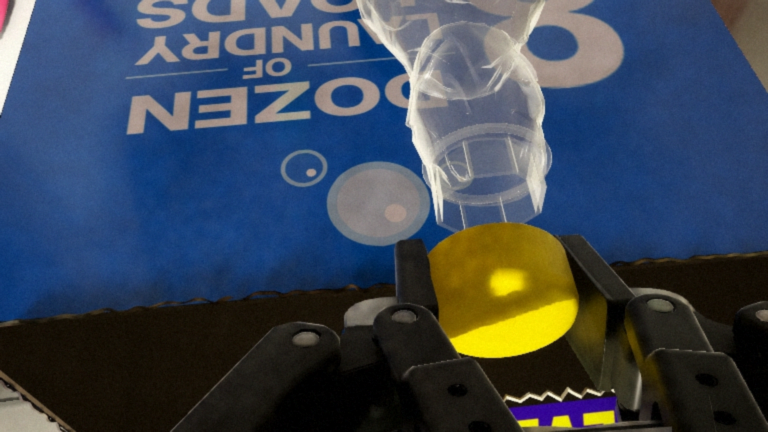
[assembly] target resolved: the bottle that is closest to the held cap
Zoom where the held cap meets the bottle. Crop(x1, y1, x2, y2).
crop(340, 110, 600, 370)
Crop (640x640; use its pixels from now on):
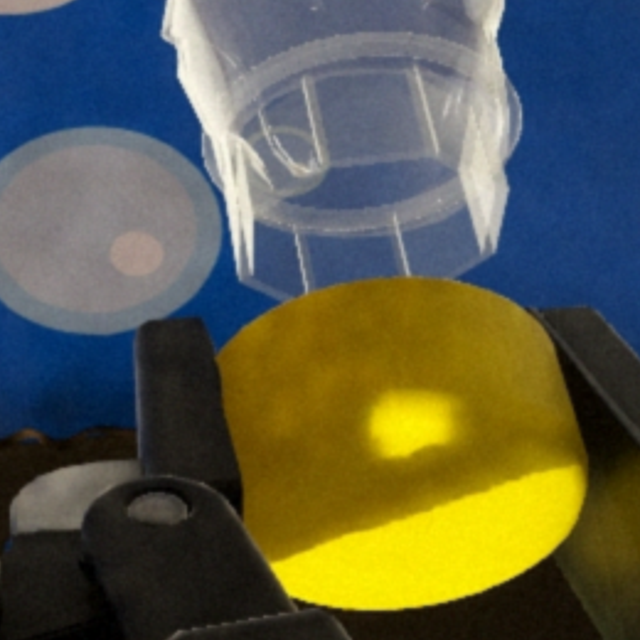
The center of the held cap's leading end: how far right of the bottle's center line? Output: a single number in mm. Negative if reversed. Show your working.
Leading end at (376, 390), bottle at (371, 237)
Gap along the axis ≈ 20.6 mm
Pushed straight on, it lands at (341, 222)
Its miss has a component of 25.4 px left
Scale that way ≈ 9.49 px/mm
Offset = 25.4 / 9.49 = 2.7 mm
Answer: -2.7
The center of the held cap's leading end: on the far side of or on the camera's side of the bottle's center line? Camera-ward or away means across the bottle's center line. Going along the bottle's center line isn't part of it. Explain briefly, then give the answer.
Leading end at (376, 390), bottle at (371, 237)
Gap along the axis ≈ 20.6 mm
Pushed straight on, it lands at (341, 222)
Its miss has a component of 20.4 px towards the camera
Scale that way ≈ 5.37 px/mm
Offset = 20.4 / 5.37 = 3.8 mm
Answer: camera's side
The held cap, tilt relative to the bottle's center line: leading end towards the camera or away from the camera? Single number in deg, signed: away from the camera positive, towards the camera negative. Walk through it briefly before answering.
Leading end at (376, 390)
10 mm back along its center line: (394, 473)
If it were straight, that would be at (395, 480)
The difference has a component of 6.0 px towards the camera
At about 4.77 px/mm, that's 6.0 / 4.77 = 1.3 mm
Its rear end leans asin(1.3 / 10) = 7° that way, so its leading end points away from the camera
Answer: 7
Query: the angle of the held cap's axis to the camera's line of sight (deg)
53
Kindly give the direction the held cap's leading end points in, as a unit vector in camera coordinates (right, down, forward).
[-0.06, -0.74, 0.67]
